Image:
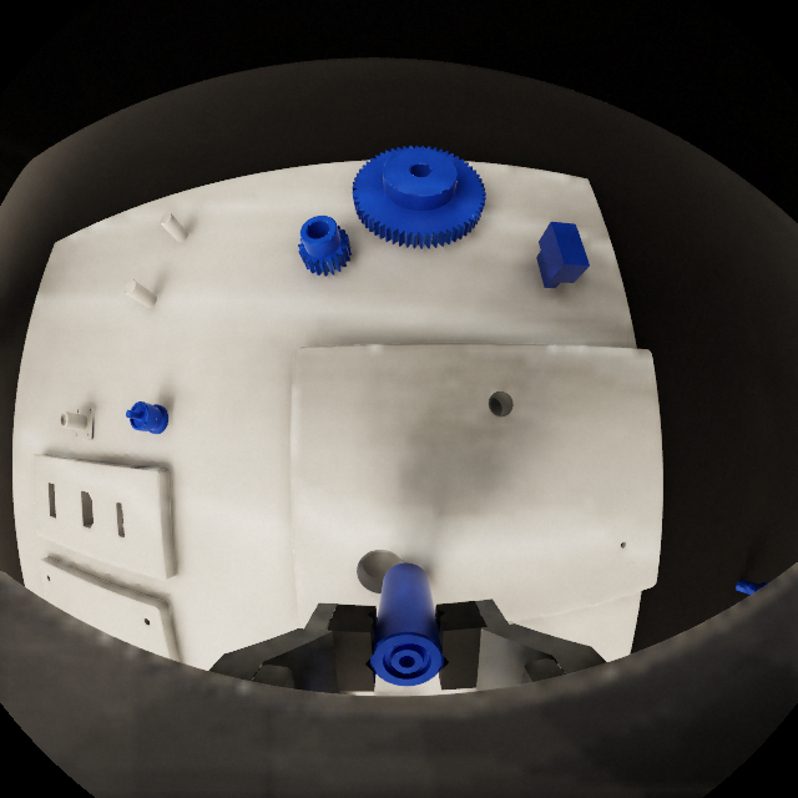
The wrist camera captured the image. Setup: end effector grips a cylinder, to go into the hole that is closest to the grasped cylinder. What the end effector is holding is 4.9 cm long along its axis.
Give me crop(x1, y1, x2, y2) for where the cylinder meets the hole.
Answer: crop(340, 530, 490, 680)
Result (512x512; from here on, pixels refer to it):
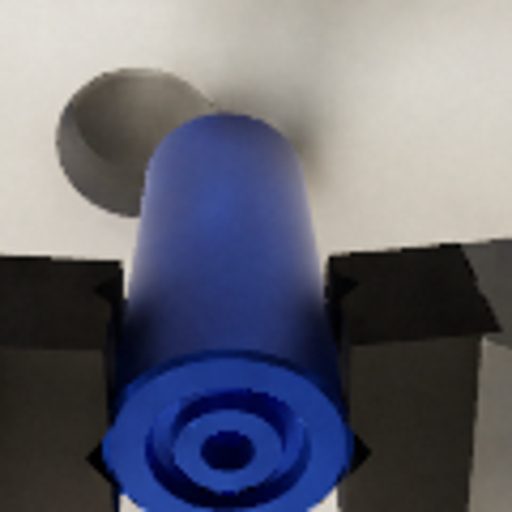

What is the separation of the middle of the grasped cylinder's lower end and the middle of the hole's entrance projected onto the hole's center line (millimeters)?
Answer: 0.3

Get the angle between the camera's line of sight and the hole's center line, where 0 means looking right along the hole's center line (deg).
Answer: 20

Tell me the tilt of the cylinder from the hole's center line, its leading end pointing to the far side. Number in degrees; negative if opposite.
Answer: -1

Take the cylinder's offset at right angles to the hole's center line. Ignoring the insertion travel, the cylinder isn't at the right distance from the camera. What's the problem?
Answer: It's too far from the camera.

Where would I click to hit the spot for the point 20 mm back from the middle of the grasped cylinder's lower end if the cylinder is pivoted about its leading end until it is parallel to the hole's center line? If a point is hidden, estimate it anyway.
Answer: (228,262)

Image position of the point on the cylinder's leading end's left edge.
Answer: (146,178)

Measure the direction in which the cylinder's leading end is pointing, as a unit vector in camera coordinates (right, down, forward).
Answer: [0.02, 0.14, 0.99]

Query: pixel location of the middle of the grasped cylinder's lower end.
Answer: (225,182)

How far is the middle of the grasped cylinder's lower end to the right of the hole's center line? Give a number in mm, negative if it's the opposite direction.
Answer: 9.0

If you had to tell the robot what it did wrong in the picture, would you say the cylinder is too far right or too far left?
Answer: I'd say it's too far right.

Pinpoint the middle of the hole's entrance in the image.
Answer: (138,144)

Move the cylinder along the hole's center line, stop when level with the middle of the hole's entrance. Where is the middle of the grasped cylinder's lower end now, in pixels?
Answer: (225,181)

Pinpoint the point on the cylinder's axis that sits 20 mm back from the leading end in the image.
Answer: (226,265)
